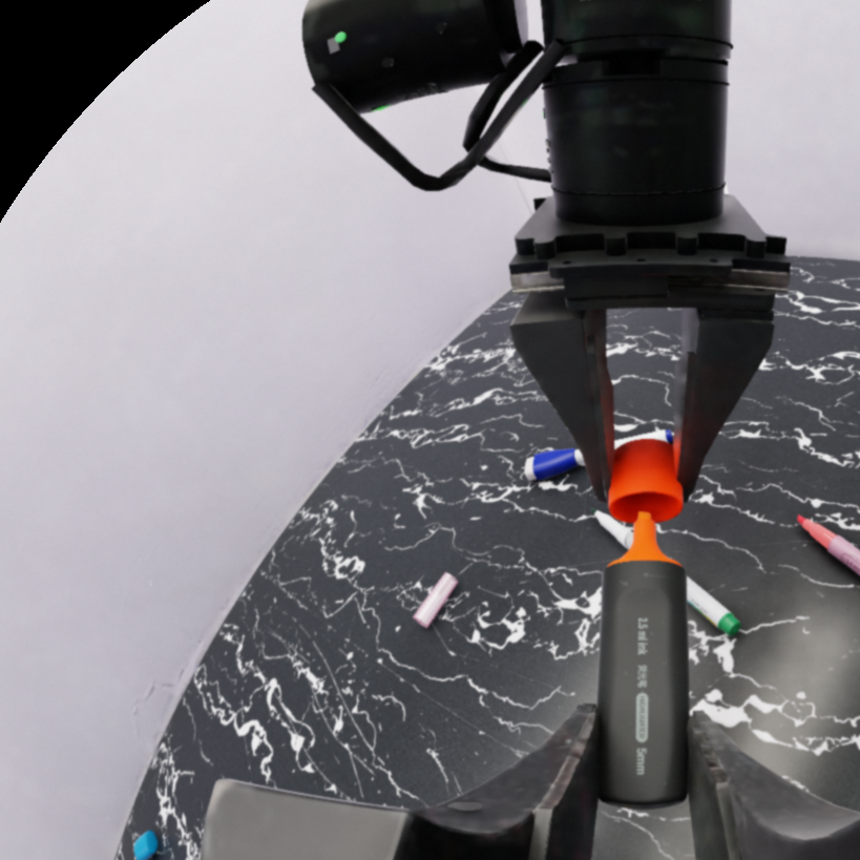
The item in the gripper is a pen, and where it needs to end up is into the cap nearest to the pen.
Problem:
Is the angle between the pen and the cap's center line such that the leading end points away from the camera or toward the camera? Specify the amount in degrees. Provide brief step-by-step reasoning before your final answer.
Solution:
Leading end at (644, 511)
50 mm back along its center line: (643, 637)
If it were straight, that would be at (645, 631)
The difference has a component of 6.0 px away from the camera
At about 1.71 px/mm, that's 6.0 / 1.71 = 3.5 mm
Its rear end leans asin(3.5 / 50) = 4° that way, so its leading end points toward the camera
So: toward, 4°
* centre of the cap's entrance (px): (645, 508)
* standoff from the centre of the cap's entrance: 1.6 mm
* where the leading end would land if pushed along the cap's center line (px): (644, 508)
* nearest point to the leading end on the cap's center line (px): (645, 511)
